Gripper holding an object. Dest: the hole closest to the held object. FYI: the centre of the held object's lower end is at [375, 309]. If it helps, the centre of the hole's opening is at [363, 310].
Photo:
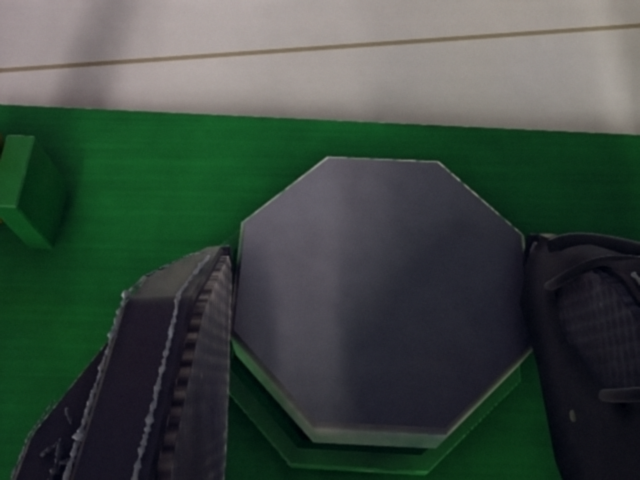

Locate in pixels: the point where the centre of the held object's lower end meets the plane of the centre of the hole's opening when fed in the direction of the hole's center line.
[372, 324]
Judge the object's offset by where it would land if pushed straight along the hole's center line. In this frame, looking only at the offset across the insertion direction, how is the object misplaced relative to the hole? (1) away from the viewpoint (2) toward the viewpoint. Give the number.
2
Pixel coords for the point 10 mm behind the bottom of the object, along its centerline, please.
[380, 285]
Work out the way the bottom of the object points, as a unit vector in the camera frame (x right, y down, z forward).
[0.00, 0.44, 0.90]
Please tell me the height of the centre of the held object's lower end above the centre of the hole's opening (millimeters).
8.8
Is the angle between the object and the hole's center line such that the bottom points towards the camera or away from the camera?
towards
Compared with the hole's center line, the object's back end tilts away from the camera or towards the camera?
away
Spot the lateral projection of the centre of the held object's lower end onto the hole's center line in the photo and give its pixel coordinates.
[366, 293]
